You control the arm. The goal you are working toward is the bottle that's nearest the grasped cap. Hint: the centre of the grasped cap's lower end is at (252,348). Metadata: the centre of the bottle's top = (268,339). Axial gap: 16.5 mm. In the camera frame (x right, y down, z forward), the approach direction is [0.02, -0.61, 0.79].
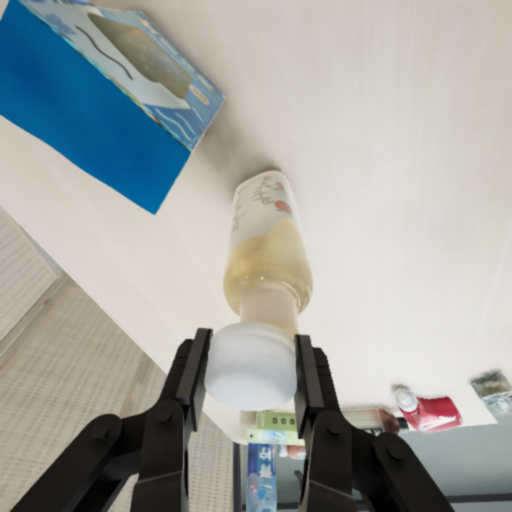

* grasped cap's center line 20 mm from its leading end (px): (250,390)
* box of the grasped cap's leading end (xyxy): [209, 321, 295, 370]
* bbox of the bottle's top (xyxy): [238, 319, 300, 357]
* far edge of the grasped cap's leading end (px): (253,370)
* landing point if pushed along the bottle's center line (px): (253,320)
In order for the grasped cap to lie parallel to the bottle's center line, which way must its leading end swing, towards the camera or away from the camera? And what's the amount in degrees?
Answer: away, 0.5°
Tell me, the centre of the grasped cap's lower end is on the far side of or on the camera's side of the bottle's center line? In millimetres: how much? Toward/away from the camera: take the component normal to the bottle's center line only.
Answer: camera's side, 16.7 mm
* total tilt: 1.0°
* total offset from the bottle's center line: 18.7 mm
